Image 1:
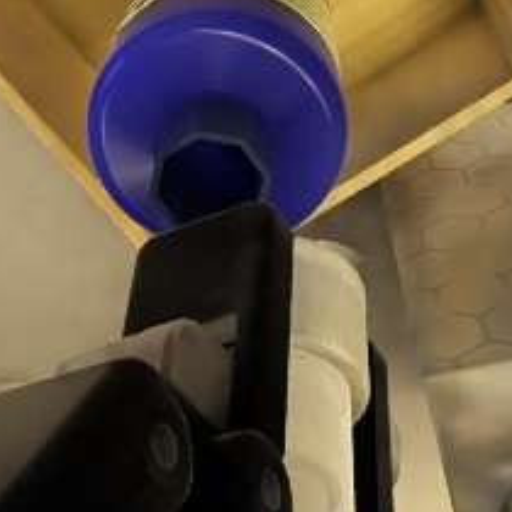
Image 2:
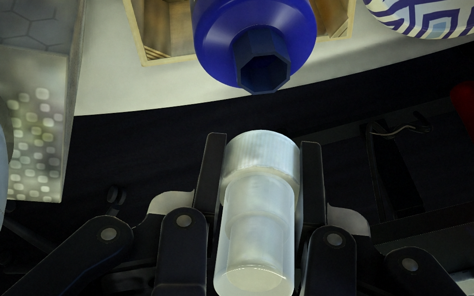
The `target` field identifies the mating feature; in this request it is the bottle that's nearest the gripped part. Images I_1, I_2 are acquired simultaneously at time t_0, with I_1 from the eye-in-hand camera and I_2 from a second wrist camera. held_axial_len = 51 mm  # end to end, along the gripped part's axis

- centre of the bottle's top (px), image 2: (263, 74)
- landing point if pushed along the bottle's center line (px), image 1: (270, 188)
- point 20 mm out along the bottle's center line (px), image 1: (203, 245)
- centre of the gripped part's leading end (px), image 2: (262, 160)
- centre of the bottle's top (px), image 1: (210, 187)
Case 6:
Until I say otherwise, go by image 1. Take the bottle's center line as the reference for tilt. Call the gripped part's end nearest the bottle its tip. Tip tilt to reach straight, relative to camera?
15° away from the camera.
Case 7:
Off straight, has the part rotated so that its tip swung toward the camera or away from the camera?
Toward the camera
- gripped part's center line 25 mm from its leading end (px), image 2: (258, 215)
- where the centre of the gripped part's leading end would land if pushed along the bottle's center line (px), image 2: (248, 92)
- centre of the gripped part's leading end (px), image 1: (269, 299)
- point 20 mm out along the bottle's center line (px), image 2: (272, 111)
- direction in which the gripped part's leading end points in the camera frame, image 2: [0.09, -0.65, 0.75]
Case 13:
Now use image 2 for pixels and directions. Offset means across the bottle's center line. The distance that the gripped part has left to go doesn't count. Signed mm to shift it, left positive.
-7.2 mm
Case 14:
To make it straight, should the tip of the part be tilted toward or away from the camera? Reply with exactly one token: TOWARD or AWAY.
TOWARD
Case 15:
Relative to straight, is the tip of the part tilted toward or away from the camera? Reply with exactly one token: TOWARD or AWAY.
AWAY
